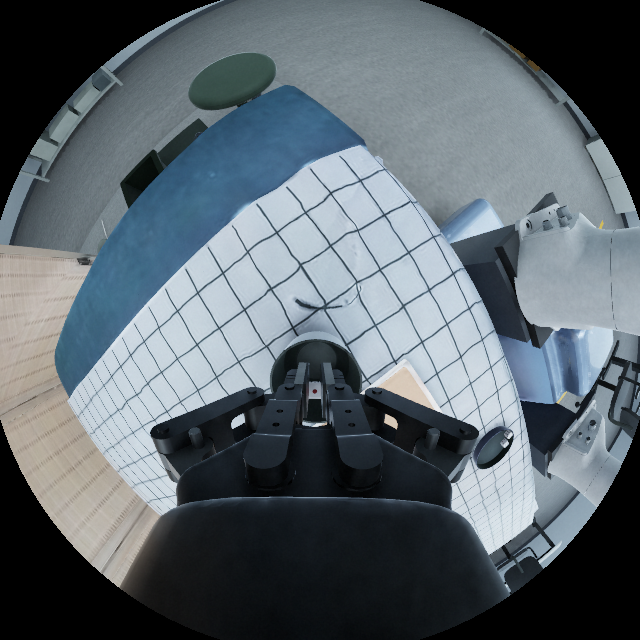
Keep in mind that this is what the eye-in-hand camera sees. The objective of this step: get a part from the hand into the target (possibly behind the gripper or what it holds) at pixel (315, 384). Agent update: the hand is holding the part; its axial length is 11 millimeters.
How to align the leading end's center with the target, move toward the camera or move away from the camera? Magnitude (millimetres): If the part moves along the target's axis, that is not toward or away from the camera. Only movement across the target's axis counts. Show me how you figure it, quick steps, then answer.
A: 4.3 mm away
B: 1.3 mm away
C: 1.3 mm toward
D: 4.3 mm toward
Leading end at (314, 388), target at (315, 384)
Gap along the axis ≈ 17.6 mm
Pushed straight in, it lands at (315, 379)
Its miss has a component of 4.9 px toward the camera
Scale that way ≈ 1.14 px/mm
Offset = 4.9 / 1.14 = 4.3 mm
Final answer: A

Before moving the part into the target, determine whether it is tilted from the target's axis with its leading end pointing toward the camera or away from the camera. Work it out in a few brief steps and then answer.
If it were straight, the part would be seen about 25° from end-on
It's seen about 9° from end-on
Its back end leans 25 - 9 = 16° toward the camera, so its leading end points away from the camera
Final answer: Away

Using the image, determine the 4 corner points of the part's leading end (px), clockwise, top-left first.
(307, 381), (322, 381), (322, 396), (307, 396)

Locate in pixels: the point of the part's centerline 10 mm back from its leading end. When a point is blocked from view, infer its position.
(314, 391)

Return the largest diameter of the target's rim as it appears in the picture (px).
88

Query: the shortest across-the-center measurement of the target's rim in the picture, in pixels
80

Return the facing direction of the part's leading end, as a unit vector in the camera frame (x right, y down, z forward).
[-0.01, 0.13, 0.99]

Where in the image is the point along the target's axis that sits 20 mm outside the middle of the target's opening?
(315, 395)

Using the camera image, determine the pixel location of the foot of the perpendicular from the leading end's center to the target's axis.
(315, 394)

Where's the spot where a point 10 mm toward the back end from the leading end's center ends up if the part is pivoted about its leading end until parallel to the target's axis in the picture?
(314, 394)
